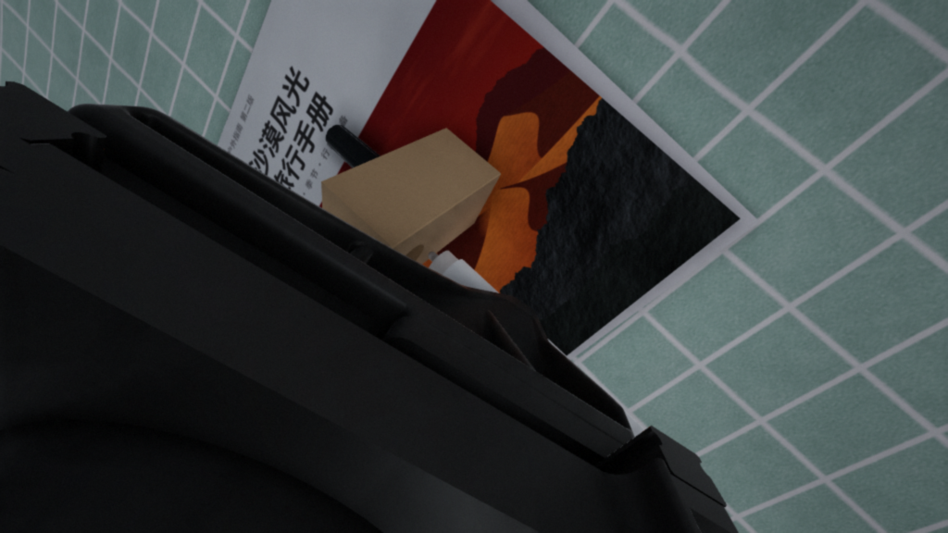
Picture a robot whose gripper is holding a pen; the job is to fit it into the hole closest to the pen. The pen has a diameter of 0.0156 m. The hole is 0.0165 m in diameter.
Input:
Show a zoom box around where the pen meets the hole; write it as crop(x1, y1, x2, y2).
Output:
crop(360, 200, 480, 320)
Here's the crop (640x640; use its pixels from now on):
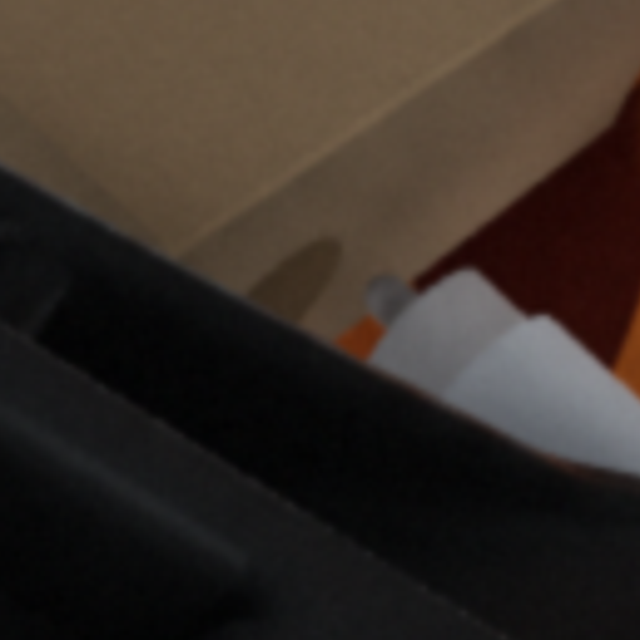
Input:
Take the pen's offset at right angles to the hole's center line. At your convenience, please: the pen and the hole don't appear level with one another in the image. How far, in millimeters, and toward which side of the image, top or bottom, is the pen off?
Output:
Toward the top, 8 mm
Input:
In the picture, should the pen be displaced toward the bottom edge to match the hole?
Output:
Yes
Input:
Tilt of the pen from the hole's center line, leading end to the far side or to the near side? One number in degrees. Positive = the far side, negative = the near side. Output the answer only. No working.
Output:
6
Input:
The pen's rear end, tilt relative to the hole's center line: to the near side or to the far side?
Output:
near side
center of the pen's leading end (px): (370, 281)
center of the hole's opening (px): (268, 314)
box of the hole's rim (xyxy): [191, 237, 341, 391]
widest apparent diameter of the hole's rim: 208 px
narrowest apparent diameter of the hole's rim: 58 px
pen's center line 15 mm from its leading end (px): (499, 402)
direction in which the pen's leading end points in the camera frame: [-0.72, -0.66, 0.22]
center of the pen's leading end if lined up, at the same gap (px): (297, 340)
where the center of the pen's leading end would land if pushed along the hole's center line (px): (342, 256)
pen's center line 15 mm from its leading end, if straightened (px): (504, 401)
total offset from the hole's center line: 9 mm
